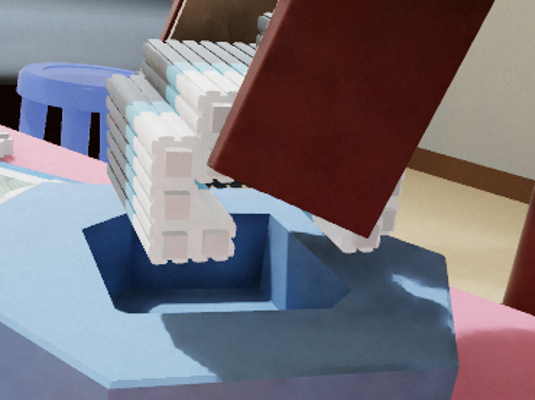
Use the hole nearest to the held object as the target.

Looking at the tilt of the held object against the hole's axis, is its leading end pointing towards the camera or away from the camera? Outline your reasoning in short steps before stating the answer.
If it were straight, the held object would be seen about 74° from end-on
It's seen about 70° from end-on
Its top leans 74 - 70 = 4° towards the camera, so its leading end points away from the camera
Final answer: away

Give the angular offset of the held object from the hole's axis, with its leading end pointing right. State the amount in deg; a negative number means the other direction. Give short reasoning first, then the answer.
Leading end at [241, 201]
20 mm back along its center line: [251, 78]
If it were straight, that would be at [256, 77]
The difference has a component of 5.1 px left
At about 6.5 px/mm, that's 5.1 / 6.5 = 0.8 mm
Its top leans asin(0.8 / 20) = 2° that way, so its leading end points right
Final answer: +2

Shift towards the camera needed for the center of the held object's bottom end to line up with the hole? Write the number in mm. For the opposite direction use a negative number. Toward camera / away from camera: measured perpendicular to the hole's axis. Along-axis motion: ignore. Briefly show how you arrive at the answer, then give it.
Leading end at [241, 201], hole at [209, 254]
Gap along the axis ≈ 12.1 mm
Pushed straight in, it lands at [232, 269]
Its miss has a component of 12.7 px towards the camera
Scale that way ≈ 2.0 px/mm
Offset = 12.7 / 2.0 = 6.4 mm
Final answer: -6.4

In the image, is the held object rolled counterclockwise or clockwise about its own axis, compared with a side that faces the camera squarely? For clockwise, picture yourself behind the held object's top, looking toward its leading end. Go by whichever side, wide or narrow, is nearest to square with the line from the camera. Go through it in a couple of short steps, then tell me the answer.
Across its leading end, its midline runs from [119, 205] to [350, 198]
Square to the camera, that would run from [119, 190] to [361, 212]
So it's rolled about 20° counterclockwise
Final answer: counterclockwise

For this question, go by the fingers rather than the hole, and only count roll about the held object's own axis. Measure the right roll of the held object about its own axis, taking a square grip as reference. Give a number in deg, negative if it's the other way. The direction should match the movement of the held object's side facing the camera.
+1
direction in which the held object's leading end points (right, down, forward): [-0.10, 0.88, 0.47]
